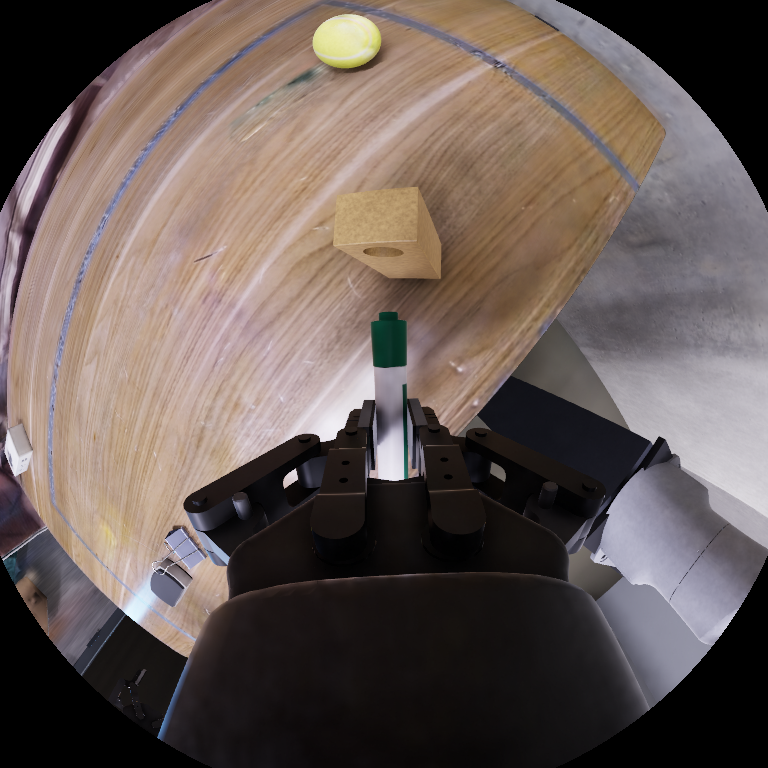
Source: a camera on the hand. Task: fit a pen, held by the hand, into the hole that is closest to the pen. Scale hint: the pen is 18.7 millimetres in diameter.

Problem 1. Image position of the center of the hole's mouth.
[383, 252]
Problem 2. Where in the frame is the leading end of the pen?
[388, 312]
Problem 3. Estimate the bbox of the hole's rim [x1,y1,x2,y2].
[363, 246, 403, 257]
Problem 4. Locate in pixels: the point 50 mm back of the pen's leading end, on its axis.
[391, 409]
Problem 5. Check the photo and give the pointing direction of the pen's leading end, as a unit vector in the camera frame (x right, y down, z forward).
[-0.03, -0.99, -0.13]
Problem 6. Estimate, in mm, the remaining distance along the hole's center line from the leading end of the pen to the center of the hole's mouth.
31 mm
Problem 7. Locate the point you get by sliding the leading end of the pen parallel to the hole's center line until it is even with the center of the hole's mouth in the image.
[390, 252]
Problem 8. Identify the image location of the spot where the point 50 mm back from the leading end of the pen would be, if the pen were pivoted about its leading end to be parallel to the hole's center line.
[384, 408]
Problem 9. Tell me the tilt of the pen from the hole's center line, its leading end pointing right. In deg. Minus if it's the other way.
-4
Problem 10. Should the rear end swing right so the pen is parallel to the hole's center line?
No
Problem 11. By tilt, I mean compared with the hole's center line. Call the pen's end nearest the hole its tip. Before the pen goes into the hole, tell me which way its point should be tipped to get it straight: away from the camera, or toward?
Toward
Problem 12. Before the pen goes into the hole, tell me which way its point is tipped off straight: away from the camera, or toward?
Away
